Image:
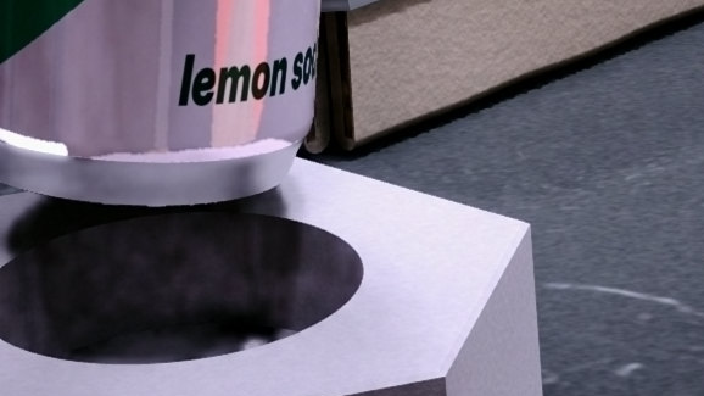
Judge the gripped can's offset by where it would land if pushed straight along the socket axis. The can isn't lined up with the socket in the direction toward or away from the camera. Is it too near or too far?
Too far
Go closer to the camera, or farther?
Closer.
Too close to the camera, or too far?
Too far.
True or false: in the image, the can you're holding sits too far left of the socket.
True
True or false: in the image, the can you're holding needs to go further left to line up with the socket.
False
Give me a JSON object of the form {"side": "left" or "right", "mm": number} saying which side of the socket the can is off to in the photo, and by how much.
{"side": "left", "mm": 4.1}
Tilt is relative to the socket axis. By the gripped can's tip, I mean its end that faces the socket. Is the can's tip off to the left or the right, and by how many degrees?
The left, 8.6°
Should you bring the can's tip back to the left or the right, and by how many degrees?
The right, 8.6°
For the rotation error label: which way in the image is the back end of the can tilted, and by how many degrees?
Right, 8.6°
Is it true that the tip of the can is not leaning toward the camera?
No
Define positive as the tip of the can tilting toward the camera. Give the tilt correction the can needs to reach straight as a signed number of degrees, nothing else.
-5.5
